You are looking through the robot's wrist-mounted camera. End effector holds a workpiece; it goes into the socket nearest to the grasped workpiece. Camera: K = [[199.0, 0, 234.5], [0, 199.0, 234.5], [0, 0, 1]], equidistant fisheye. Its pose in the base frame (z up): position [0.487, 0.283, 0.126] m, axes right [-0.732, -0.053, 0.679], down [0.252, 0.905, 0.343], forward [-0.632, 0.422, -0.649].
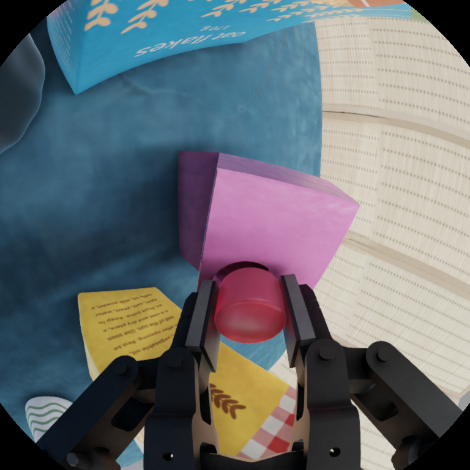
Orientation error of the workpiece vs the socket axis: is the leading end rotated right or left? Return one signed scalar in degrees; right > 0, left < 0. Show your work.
Leading end at (250, 292)
20 mm back along its center line: (250, 324)
If it were straight, that would be at (254, 328)
The difference has a component of 4.1 px left
At about 2.44 px/mm, that's 4.1 / 2.44 = 1.7 mm
Its back end leans asin(1.7 / 20) = 5° that way, so its leading end points right
Answer: 5
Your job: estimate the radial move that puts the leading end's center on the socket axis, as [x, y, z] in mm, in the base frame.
[2.2, 0.2, -1.8]
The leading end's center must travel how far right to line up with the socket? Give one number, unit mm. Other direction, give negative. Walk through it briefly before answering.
Leading end at (250, 292), socket at (243, 284)
Gap along the axis ≈ 5.5 mm
Pushed straight in, it lands at (249, 284)
Its miss has a component of 5.7 px right
Scale that way ≈ 1.99 px/mm
Offset = 5.7 / 1.99 = 2.9 mm
Answer: -2.9
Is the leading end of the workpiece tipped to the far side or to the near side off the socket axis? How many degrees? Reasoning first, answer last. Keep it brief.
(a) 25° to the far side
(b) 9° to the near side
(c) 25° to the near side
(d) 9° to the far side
Leading end at (250, 292)
20 mm back along its center line: (250, 324)
If it were straight, that would be at (254, 328)
The difference has a component of 3.8 px to the near side
At about 1.19 px/mm, that's 3.8 / 1.19 = 3.2 mm
Its back end leans asin(3.2 / 20) = 9° that way, so its leading end points to the far side
Answer: d
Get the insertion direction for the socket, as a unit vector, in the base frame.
[-0.63, -0.14, -0.76]
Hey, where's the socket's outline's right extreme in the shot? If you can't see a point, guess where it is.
(273, 280)
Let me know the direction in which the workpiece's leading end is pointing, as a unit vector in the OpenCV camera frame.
[0.06, -0.41, 0.91]
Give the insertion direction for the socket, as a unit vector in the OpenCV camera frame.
[-0.04, -0.54, 0.84]
